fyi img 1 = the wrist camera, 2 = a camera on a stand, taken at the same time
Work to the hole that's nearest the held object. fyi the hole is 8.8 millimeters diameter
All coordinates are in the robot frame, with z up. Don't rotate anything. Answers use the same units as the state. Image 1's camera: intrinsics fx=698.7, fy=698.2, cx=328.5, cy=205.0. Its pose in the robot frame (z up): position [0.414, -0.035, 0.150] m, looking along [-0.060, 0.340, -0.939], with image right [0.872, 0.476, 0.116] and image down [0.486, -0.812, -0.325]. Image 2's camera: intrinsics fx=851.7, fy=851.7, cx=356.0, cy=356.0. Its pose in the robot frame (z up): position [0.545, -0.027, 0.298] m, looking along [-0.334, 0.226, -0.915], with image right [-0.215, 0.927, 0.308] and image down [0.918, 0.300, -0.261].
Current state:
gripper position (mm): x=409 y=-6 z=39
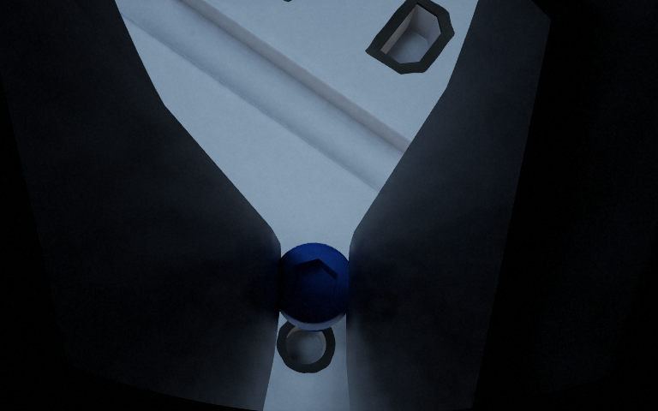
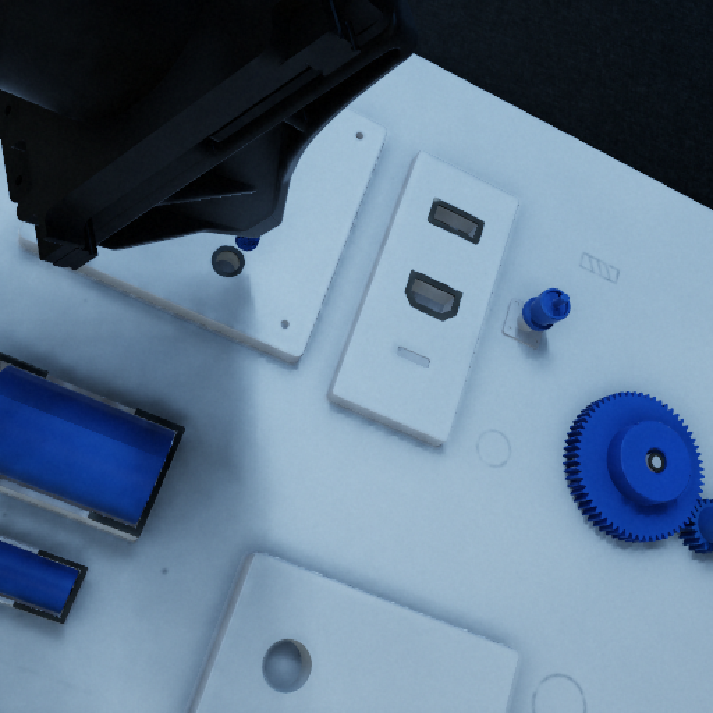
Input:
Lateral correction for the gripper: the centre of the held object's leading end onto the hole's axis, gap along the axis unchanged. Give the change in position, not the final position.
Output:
x=2 y=-3 z=0
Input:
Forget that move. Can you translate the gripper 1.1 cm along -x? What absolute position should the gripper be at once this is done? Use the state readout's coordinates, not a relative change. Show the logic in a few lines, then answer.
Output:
Now at x=409 y=-6 z=39
Move by x=-11 y=0 z=0
x: 409 - 11 = 398
y: -6 + 0 = -6
z: 39 + 0 = 39
=> x=398 y=-6 z=39
